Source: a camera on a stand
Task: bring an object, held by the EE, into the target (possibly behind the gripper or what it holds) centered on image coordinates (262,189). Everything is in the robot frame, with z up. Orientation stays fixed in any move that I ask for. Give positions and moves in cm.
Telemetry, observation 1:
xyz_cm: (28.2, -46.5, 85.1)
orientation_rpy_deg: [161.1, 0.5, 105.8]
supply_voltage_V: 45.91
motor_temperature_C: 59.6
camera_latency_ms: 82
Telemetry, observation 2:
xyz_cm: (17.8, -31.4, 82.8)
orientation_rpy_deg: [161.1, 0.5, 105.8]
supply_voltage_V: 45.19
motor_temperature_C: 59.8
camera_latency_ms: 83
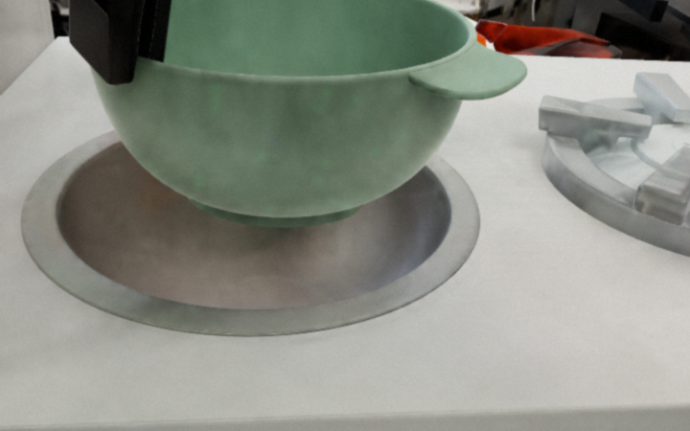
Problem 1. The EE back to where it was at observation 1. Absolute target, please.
(28.2, -46.5, 85.1)
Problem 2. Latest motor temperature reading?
59.8 C
